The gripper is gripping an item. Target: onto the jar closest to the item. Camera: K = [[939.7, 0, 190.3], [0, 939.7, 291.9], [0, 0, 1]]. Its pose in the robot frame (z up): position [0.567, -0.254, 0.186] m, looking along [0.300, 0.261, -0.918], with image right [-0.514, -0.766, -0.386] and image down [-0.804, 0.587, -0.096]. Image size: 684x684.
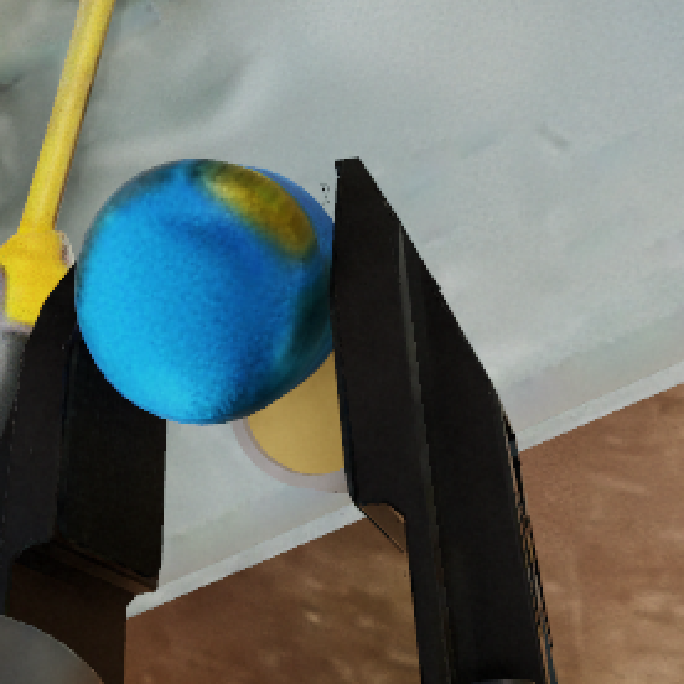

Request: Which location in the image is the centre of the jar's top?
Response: [308, 401]

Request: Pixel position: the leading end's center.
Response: [234, 284]

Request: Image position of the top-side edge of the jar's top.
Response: [320, 315]

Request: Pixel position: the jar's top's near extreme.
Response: [395, 415]

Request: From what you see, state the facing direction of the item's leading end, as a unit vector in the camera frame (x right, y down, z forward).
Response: [0.35, -0.07, 0.94]

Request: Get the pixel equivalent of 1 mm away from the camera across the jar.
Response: 6.2

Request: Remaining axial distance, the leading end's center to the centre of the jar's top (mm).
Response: 20 mm

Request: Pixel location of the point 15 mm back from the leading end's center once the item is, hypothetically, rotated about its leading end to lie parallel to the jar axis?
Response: [193, 272]

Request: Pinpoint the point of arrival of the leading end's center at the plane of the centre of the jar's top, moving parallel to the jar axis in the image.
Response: [278, 297]

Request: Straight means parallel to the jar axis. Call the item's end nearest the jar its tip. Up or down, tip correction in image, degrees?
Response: Down 9°

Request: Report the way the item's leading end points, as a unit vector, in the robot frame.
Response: [0.16, -0.06, -0.99]

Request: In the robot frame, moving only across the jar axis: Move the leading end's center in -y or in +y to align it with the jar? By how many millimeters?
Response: +y, 5 mm

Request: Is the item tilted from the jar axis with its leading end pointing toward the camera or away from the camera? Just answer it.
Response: Away

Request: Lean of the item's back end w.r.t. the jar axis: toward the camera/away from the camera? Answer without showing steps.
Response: Toward

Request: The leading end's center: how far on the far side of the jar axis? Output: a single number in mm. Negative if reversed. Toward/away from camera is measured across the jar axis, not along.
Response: +7

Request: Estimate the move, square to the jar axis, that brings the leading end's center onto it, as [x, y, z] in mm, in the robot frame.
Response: [-16.4, 5.2, 0.0]

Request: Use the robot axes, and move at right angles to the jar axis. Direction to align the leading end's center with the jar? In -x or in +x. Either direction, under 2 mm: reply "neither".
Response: -x
